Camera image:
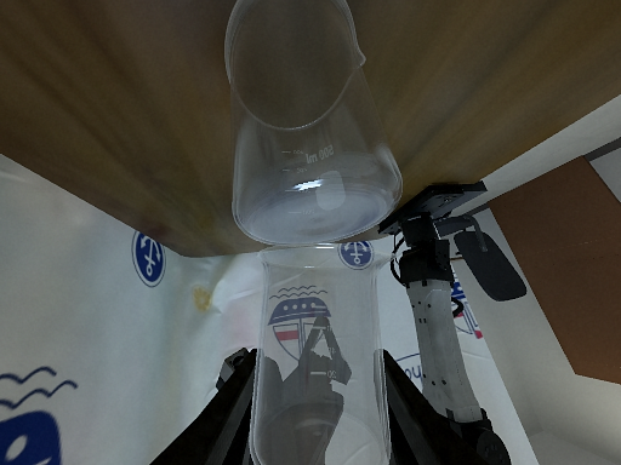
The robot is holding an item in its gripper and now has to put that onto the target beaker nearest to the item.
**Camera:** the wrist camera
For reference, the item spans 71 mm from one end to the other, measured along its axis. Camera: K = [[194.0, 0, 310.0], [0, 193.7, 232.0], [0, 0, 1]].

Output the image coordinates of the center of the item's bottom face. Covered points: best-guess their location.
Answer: (323, 257)

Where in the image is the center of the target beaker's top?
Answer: (320, 226)

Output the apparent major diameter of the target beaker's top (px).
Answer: 153 px

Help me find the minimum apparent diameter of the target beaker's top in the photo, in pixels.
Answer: 57 px

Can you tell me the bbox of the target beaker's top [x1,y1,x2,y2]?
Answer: [245, 184, 396, 247]

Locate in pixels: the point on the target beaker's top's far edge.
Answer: (323, 244)

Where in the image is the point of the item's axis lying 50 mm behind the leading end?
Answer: (324, 380)

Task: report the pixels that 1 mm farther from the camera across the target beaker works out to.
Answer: 0.7

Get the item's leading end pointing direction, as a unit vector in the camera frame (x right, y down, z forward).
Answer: [0.02, -0.95, 0.31]

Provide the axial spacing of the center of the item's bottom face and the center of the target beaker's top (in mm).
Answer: 17.9 mm

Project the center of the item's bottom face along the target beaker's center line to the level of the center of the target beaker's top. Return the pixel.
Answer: (317, 223)

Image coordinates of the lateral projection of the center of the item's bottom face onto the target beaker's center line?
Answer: (326, 258)

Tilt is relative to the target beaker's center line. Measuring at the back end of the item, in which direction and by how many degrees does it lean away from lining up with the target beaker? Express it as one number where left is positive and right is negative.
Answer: +10°

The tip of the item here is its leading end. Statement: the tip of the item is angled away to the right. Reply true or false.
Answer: true

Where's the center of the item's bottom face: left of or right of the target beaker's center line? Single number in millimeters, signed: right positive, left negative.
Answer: -1.3

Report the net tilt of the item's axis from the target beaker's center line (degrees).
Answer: 10°
